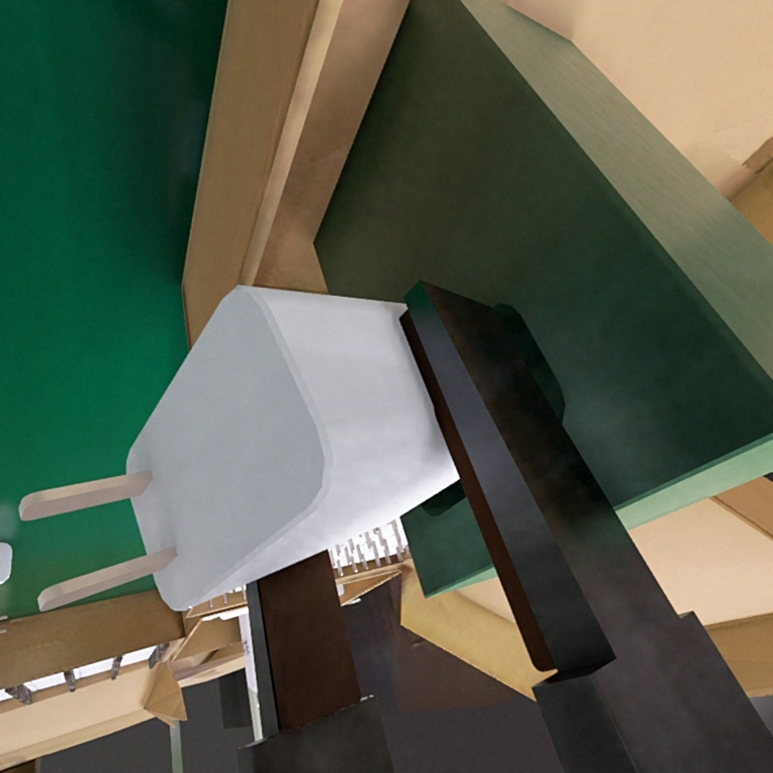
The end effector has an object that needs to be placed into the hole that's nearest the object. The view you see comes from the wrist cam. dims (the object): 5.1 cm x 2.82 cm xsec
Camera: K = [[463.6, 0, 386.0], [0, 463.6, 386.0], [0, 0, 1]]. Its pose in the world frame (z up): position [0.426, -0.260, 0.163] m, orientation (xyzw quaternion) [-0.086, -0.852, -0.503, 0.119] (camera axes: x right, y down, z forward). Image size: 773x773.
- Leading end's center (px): (419, 424)
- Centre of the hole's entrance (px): (461, 420)
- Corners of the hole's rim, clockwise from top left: (506, 288), (579, 418), (426, 524), (391, 421)
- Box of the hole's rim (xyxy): [391, 288, 579, 524]
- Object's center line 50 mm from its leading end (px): (194, 471)
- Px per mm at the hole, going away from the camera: 2.9
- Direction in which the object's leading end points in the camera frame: [0.66, -0.06, 0.75]
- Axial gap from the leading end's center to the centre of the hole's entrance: 9.5 mm
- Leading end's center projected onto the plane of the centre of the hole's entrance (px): (454, 422)

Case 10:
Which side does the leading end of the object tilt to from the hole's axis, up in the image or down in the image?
Up

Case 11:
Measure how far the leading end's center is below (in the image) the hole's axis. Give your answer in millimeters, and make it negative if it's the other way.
0.4

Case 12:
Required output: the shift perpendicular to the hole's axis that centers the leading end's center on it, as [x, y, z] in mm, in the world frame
[-1.2, -2.2, 0.9]

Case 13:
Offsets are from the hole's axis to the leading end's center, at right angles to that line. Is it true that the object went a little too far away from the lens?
Yes

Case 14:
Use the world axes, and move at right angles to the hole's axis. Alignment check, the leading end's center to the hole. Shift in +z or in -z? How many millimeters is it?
+z, 0.9 mm

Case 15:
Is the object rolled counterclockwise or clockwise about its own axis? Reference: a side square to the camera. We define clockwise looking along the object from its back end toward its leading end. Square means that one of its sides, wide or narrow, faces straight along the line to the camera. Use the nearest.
Counterclockwise

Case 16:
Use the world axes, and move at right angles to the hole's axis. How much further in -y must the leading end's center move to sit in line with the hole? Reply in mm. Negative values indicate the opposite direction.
2.2

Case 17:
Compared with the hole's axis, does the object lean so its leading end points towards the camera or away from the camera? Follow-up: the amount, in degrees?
Away, 17.6°
